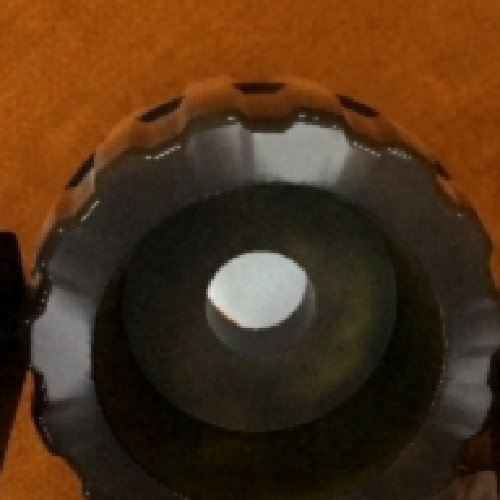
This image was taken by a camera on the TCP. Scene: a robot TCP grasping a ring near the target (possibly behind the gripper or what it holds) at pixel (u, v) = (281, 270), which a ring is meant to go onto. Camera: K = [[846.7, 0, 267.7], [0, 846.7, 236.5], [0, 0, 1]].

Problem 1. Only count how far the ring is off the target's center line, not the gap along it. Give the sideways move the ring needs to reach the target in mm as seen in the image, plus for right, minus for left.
+3.4 mm
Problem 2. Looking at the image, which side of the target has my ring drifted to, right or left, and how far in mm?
Left, 3.4 mm
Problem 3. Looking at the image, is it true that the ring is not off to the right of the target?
Yes
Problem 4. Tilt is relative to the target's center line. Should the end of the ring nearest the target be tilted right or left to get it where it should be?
right
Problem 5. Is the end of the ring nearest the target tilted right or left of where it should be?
left
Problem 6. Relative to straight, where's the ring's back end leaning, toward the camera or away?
It's leaning toward the camera.
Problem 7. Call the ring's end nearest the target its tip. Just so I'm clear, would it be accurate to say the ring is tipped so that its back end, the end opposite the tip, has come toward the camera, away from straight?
Yes
